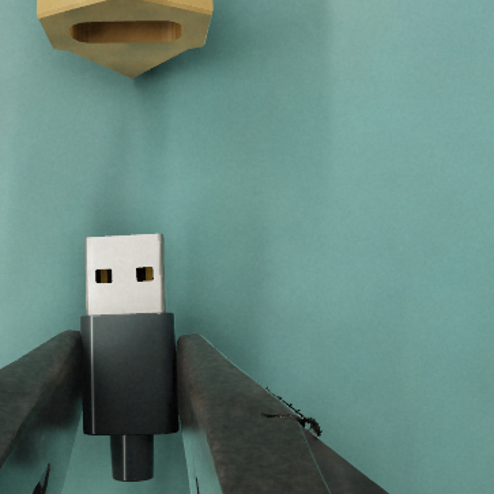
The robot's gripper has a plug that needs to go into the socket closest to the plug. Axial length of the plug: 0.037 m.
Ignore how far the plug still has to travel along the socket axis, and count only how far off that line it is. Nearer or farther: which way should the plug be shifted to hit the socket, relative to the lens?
Nearer
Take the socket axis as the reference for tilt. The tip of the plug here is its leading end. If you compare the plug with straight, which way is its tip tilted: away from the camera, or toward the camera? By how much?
Away from the camera, 10 degrees
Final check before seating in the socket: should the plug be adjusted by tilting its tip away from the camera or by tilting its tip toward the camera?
It should be adjusted by tilting its tip 10° toward the camera.
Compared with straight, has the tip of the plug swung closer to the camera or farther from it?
farther
